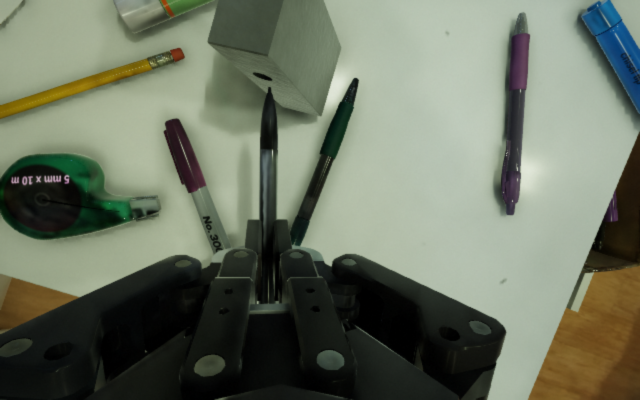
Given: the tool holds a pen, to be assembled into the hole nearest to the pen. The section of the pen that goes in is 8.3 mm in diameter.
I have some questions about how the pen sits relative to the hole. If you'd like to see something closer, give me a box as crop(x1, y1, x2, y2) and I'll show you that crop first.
crop(240, 50, 350, 160)
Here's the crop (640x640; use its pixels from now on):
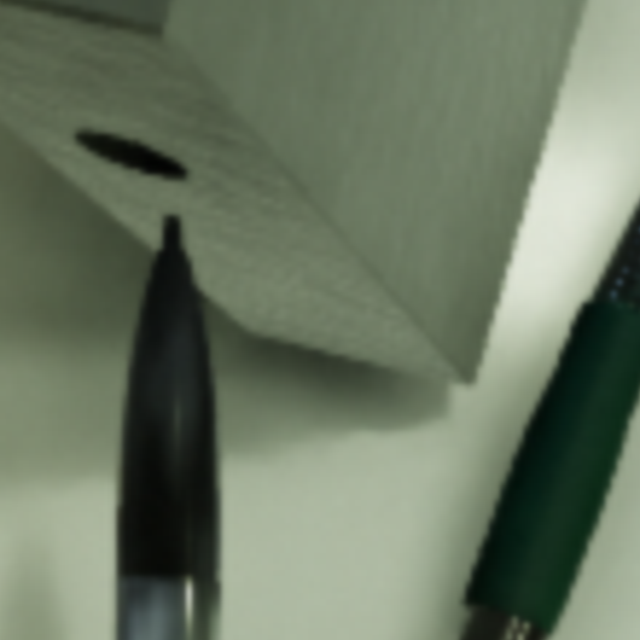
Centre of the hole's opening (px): (131, 155)
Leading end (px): (172, 217)
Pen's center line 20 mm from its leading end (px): (169, 473)
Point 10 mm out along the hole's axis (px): (98, 272)
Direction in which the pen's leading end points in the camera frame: [0.03, -0.99, -0.10]
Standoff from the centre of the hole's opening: 5.7 mm
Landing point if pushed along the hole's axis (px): (192, 147)
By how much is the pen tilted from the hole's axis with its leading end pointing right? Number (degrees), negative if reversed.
-15.1
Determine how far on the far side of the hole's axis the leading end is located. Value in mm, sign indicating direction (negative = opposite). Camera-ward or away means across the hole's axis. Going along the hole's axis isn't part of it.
-9.5
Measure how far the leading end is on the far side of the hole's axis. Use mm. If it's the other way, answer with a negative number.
-9.5
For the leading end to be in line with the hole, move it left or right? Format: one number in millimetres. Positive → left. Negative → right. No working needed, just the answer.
4.5
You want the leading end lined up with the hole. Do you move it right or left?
Left
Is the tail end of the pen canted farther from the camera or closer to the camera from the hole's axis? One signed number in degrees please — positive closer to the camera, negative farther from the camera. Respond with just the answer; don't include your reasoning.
0.0
